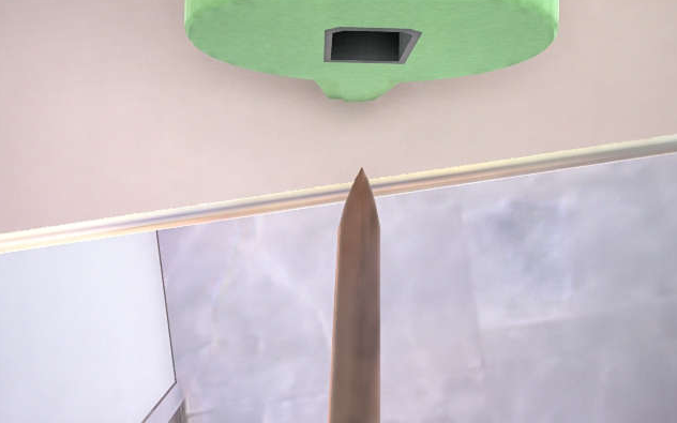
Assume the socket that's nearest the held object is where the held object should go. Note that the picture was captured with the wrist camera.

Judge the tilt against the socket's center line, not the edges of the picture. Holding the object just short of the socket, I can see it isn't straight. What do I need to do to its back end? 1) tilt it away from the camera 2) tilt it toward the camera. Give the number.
1
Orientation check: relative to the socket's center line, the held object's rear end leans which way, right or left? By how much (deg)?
left, 1°
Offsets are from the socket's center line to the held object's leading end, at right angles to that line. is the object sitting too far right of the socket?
no
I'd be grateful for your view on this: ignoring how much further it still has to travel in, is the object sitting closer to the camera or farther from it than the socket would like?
closer
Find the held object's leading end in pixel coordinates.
[359, 172]
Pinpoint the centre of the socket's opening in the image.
[368, 47]
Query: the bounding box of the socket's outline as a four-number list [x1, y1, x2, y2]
[330, 30, 411, 61]
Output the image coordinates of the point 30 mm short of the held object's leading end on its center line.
[353, 390]
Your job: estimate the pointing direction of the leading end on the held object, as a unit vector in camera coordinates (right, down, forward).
[0.03, -0.99, 0.10]
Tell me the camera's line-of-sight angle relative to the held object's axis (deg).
81°
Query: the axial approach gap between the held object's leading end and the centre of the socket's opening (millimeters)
18.3 mm
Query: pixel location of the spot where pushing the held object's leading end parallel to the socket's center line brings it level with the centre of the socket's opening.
[361, 42]
